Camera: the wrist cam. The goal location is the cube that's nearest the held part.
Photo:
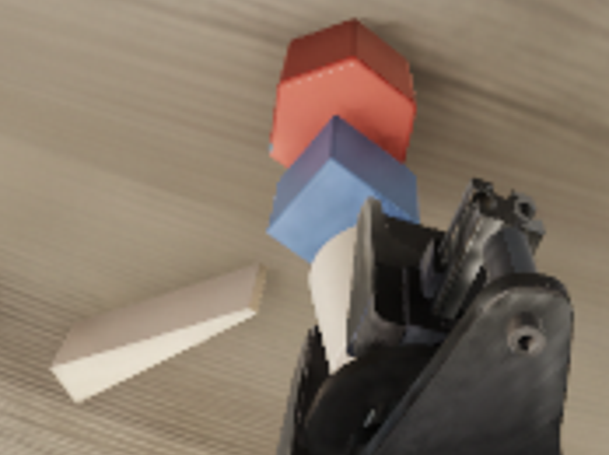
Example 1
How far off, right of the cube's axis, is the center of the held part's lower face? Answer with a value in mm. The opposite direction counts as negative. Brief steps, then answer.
Leading end at [373, 274], cube at [343, 231]
Gap along the axis ≈ 24.4 mm
Pushed straight on, it lands at [373, 219]
Its miss has a component of 29.1 px right
Scale that way ≈ 3.96 px/mm
Offset = 29.1 / 3.96 = 7.3 mm
Answer: 7.3
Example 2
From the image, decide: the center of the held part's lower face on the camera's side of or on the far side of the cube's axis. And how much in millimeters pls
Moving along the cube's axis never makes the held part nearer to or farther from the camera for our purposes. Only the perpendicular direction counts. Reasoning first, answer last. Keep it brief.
Leading end at [373, 274], cube at [343, 231]
Gap along the axis ≈ 24.4 mm
Pushed straight on, it lands at [373, 219]
Its miss has a component of 12.5 px towards the camera
Scale that way ≈ 3.38 px/mm
Offset = 12.5 / 3.38 = 3.7 mm
Answer: Camera's side, 3.7 mm
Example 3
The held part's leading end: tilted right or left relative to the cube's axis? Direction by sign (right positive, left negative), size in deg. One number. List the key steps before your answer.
Leading end at [373, 274]
10 mm back along its center line: [383, 303]
If it were straight, that would be at [373, 300]
The difference has a component of 10.5 px right
At about 4.68 px/mm, that's 10.5 / 4.68 = 2.2 mm
Its tail end leans asin(2.2 / 10) = 13° that way, so its leading end points left
Answer: -13
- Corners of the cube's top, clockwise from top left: [331, 157], [426, 227], [355, 296], [262, 233]
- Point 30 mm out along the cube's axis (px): [339, 301]
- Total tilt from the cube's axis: 14°
